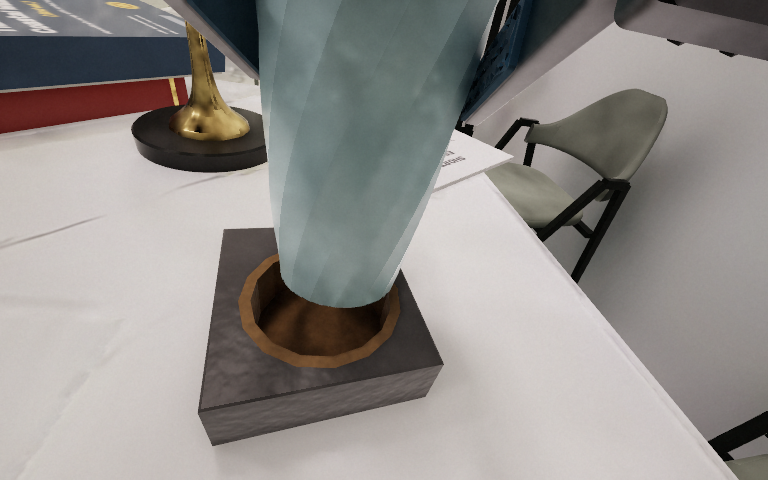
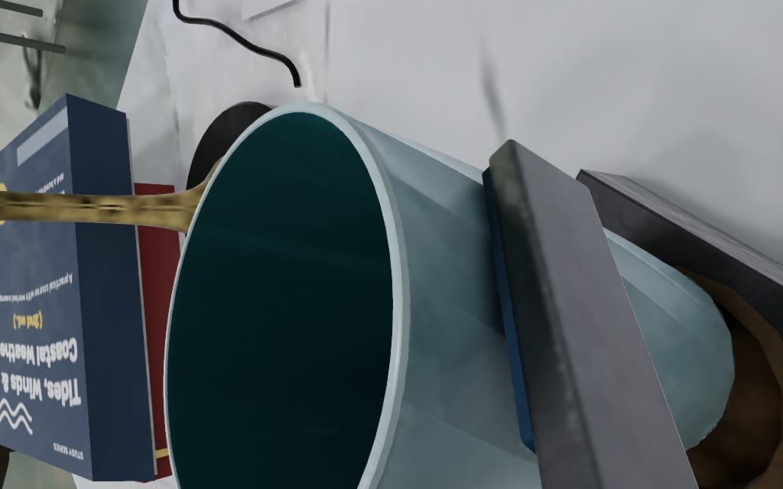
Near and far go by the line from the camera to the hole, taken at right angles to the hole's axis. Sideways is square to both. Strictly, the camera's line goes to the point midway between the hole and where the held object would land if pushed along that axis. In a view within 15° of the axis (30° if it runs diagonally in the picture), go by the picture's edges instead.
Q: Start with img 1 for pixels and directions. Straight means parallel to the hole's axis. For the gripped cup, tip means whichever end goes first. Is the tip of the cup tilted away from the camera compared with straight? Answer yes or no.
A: no
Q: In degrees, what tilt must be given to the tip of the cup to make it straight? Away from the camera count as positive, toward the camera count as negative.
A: +11°
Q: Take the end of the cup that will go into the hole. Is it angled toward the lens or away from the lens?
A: Toward the lens
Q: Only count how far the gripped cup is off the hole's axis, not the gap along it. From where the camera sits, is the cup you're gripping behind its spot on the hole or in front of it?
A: Behind
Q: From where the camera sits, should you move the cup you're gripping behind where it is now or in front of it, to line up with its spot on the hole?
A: In front
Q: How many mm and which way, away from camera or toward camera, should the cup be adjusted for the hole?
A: 11 mm toward the camera.
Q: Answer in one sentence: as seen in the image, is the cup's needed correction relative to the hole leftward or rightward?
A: Its needed correction is leftward.
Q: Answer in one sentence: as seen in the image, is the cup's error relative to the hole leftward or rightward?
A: Its error is rightward.
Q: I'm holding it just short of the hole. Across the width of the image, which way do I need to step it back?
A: To the left.
